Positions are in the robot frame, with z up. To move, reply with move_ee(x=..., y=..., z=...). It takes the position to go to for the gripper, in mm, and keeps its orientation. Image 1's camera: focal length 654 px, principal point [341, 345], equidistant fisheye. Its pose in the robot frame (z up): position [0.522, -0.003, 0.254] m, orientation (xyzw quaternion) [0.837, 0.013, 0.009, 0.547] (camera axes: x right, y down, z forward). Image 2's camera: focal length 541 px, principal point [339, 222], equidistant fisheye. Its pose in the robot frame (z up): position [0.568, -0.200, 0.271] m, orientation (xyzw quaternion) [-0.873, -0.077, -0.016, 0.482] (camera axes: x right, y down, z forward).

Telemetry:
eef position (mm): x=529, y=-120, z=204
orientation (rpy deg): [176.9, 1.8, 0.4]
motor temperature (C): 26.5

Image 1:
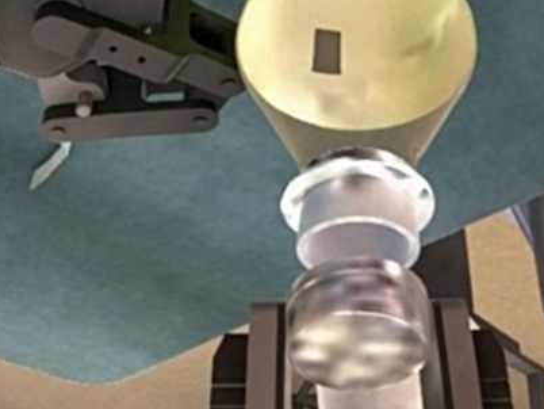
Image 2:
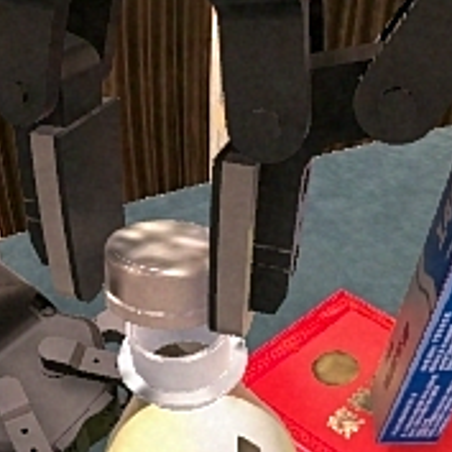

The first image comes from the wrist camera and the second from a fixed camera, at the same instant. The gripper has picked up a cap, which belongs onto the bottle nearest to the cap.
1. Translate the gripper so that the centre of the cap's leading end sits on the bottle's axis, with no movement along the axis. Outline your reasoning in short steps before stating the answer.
Now at x=529, y=-120, z=204
Move by x=0, y=3, z=0
x: 529 + 0 = 529
y: -120 + 3 = -117
z: 204 + 0 = 204
So: move_ee(x=529, y=-117, z=204)

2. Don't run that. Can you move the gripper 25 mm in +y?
move_ee(x=529, y=-95, z=204)
